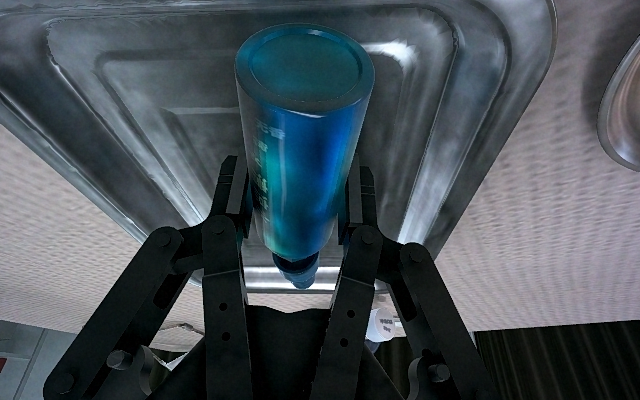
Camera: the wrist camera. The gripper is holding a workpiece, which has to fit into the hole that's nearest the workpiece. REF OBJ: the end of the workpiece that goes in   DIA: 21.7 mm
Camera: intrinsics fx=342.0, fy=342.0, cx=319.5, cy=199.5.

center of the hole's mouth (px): (295, 251)
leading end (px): (293, 243)
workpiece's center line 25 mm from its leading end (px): (294, 223)
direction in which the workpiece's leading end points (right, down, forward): [-0.09, 0.52, 0.85]
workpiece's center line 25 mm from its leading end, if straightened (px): (287, 223)
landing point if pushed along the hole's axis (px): (295, 251)

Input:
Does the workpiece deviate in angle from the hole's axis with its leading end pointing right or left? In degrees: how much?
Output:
8° left

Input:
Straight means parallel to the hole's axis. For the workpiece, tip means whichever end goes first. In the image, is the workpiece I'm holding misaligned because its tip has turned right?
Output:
No

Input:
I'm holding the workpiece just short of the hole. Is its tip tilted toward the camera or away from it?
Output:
Away from the camera.

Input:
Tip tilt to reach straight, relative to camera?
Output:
3° toward the camera.
